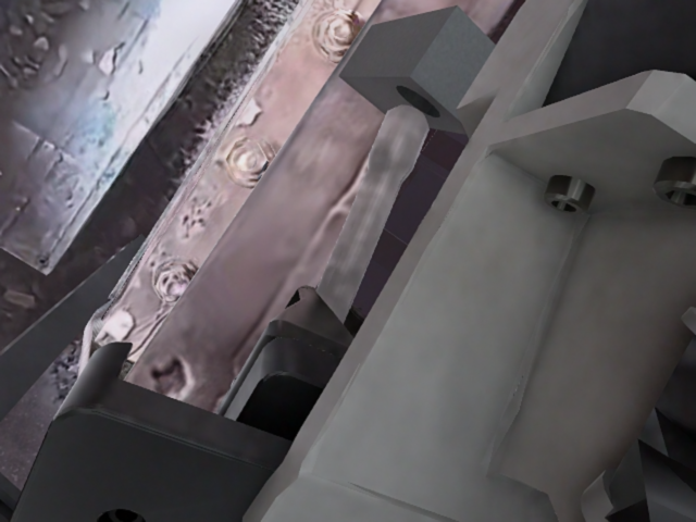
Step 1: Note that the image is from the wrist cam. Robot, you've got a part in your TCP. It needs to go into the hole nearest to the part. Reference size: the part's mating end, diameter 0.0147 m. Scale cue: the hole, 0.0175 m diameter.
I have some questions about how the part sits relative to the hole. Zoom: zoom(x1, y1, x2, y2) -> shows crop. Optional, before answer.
zoom(250, 0, 530, 280)
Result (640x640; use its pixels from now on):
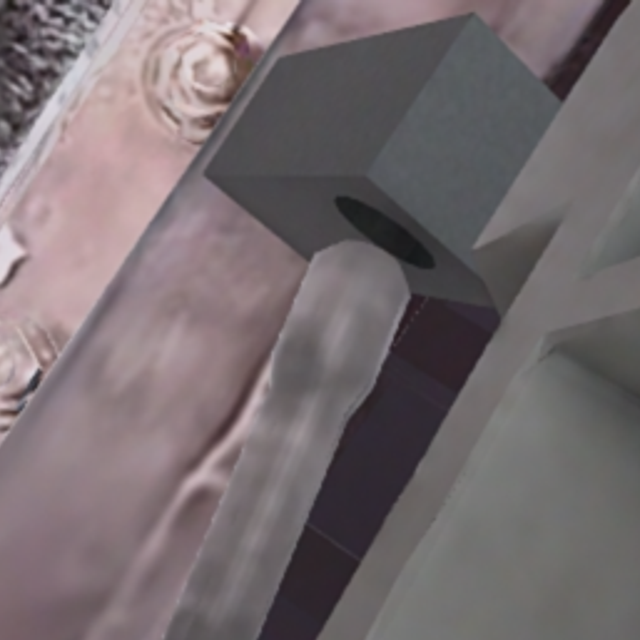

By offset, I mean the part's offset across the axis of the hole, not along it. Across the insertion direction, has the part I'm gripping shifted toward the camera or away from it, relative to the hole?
It has shifted toward the camera.

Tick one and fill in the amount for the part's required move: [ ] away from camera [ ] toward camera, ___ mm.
Away from camera, 4.1 mm

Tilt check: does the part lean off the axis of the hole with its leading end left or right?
left

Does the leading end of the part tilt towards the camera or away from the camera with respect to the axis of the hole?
away

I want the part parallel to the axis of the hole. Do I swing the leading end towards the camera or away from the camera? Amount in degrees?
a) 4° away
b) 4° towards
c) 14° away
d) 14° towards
d
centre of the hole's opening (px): (384, 233)
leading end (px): (368, 260)
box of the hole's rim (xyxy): [334, 195, 436, 269]
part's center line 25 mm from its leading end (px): (302, 416)
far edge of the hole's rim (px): (376, 245)
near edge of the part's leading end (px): (378, 242)
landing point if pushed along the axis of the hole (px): (389, 228)
